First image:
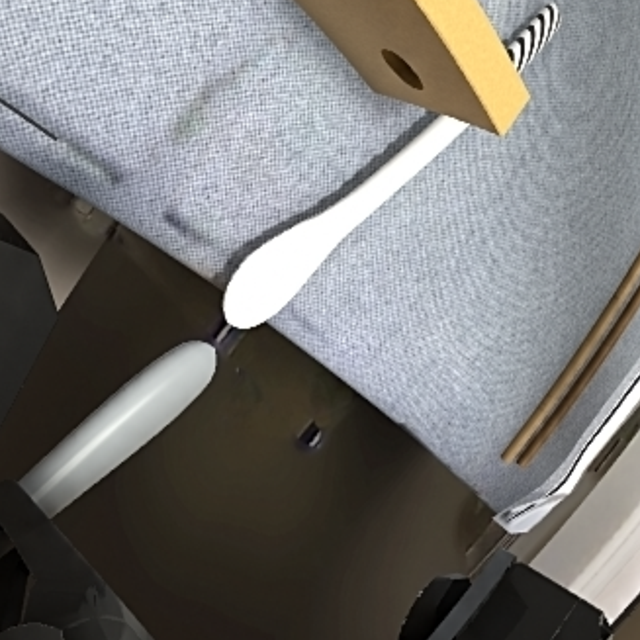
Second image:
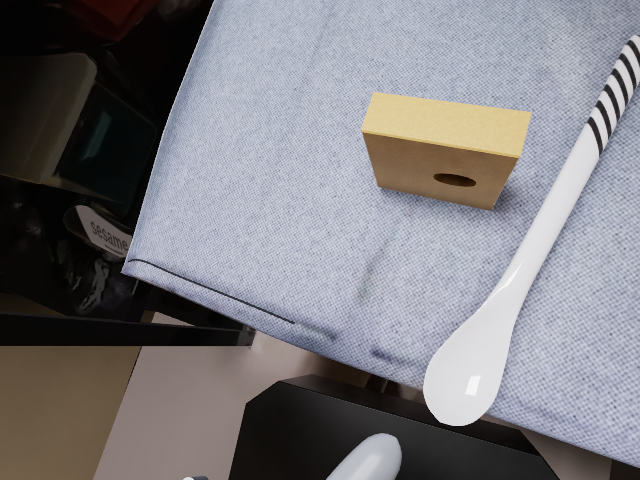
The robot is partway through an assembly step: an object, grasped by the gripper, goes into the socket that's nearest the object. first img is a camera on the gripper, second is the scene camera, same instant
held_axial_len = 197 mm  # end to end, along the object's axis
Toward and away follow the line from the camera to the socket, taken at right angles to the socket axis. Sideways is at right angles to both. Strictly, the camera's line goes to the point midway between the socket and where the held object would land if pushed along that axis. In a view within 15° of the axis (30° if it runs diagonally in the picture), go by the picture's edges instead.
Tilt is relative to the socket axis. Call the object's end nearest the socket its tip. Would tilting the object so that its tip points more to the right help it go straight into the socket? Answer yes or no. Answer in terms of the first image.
no

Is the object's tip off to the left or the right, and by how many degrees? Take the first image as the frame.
The right, 11°

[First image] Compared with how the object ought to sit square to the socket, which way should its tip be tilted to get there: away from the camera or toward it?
Toward it

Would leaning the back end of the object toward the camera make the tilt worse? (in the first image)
Yes

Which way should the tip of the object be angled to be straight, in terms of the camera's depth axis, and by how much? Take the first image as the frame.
Toward the camera, 23°

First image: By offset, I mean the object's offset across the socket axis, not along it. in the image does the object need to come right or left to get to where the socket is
left

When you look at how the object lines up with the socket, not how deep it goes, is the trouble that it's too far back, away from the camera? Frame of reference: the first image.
Yes

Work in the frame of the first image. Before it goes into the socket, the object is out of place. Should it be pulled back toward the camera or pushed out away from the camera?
Pulled back

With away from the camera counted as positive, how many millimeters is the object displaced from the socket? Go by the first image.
1.9 mm
